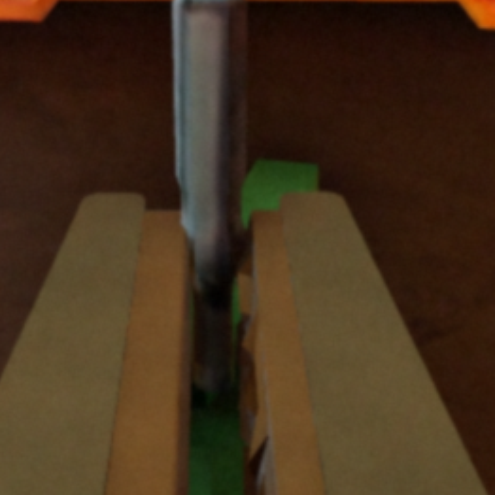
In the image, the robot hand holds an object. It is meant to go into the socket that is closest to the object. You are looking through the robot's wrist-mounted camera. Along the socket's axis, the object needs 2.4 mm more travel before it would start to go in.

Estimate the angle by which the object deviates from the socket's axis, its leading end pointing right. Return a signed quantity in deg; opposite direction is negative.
-1
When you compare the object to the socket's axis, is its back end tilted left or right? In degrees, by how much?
1 deg right
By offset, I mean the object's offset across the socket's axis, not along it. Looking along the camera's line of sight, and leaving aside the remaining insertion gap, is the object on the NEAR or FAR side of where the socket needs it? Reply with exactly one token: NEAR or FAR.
NEAR
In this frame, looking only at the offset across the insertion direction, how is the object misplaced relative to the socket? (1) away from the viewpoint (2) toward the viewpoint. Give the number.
2
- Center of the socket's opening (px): (185,384)
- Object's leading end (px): (213,383)
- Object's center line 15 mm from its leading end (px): (211,189)
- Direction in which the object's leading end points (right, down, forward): [0.02, 0.94, 0.33]
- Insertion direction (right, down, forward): [0.04, 0.94, 0.34]
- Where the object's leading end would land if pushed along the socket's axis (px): (213,411)
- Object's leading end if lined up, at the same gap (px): (184,357)
